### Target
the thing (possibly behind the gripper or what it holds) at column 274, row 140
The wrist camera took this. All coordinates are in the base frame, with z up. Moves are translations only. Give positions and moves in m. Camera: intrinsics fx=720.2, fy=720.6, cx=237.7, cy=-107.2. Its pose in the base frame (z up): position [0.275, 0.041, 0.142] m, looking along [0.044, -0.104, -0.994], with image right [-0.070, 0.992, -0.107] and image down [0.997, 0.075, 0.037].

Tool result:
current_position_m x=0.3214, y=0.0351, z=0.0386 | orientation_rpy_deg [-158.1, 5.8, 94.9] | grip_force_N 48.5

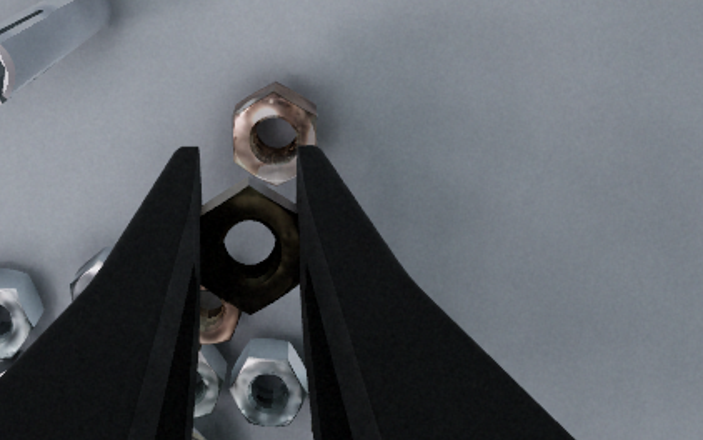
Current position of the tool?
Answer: x=0.3214, y=0.0351, z=0.0386
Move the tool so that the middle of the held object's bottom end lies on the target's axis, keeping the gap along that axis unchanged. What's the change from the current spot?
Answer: x=-0.0038, y=0.0019, z=0.0000
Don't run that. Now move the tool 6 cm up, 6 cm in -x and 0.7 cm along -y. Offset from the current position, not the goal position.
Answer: x=-0.0600, y=-0.0070, z=0.0600
